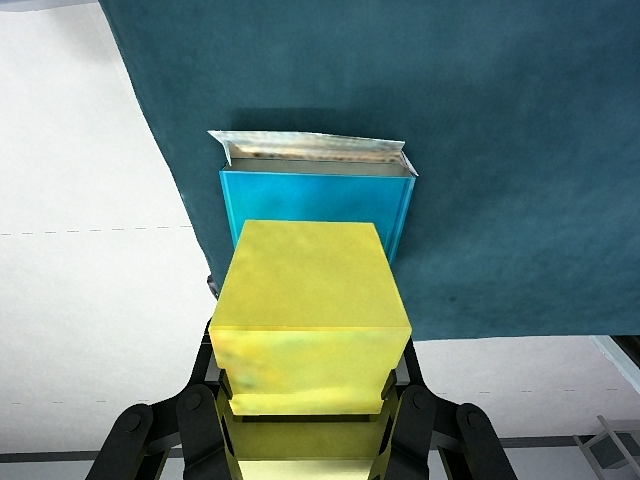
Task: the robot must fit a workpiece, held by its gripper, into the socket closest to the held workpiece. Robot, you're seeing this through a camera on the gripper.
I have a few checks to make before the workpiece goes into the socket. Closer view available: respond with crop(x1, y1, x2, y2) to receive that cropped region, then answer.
crop(160, 200, 440, 480)
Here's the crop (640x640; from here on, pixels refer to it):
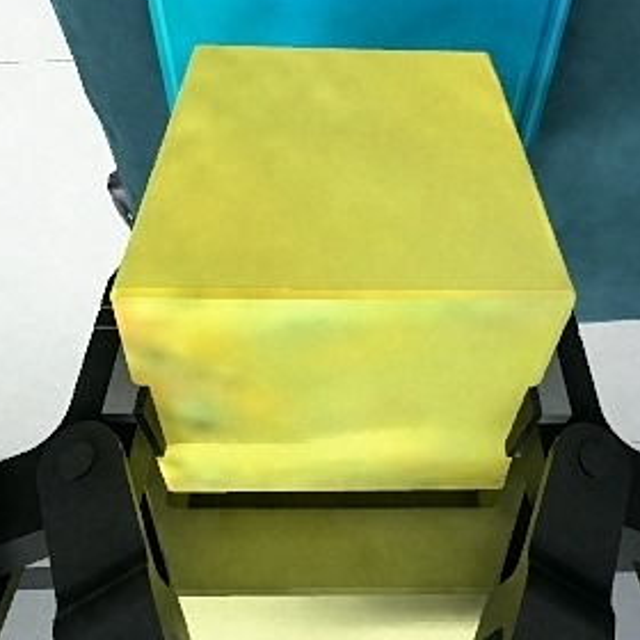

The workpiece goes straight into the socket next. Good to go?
Yes. It's lined up and straight, so push it straight in.

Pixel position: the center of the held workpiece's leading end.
(338, 345)

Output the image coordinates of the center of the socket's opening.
(338, 352)

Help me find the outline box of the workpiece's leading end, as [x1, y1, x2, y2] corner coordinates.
[166, 238, 503, 495]

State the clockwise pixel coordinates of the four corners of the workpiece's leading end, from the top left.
(219, 238), (457, 241), (503, 492), (166, 495)

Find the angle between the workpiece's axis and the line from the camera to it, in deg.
32°

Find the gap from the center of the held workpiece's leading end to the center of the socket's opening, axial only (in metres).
0.0026 m

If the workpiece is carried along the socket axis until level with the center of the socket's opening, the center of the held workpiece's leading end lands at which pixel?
(338, 350)
